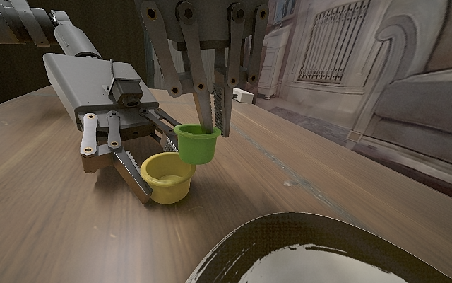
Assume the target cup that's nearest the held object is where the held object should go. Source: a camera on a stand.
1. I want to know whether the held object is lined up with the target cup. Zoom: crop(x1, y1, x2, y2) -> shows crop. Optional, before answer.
crop(110, 60, 260, 210)
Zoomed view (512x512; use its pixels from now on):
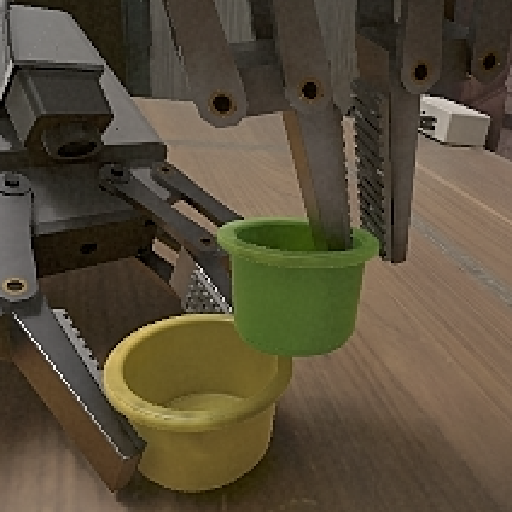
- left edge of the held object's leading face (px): [239, 332]
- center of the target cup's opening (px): [204, 358]
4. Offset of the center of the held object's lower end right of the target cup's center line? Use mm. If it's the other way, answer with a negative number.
28.2
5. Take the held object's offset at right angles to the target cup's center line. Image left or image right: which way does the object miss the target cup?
Image right
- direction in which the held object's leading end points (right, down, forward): [-0.11, 0.95, 0.30]
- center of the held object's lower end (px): [295, 332]
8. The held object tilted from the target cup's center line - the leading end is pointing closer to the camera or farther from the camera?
closer
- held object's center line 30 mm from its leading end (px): [300, 246]
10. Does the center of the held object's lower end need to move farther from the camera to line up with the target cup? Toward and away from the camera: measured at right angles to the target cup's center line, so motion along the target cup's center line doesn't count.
no
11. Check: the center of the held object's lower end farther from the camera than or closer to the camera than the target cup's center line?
farther
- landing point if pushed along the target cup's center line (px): [294, 343]
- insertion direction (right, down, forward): [-0.17, 0.88, 0.44]
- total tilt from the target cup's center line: 9 degrees
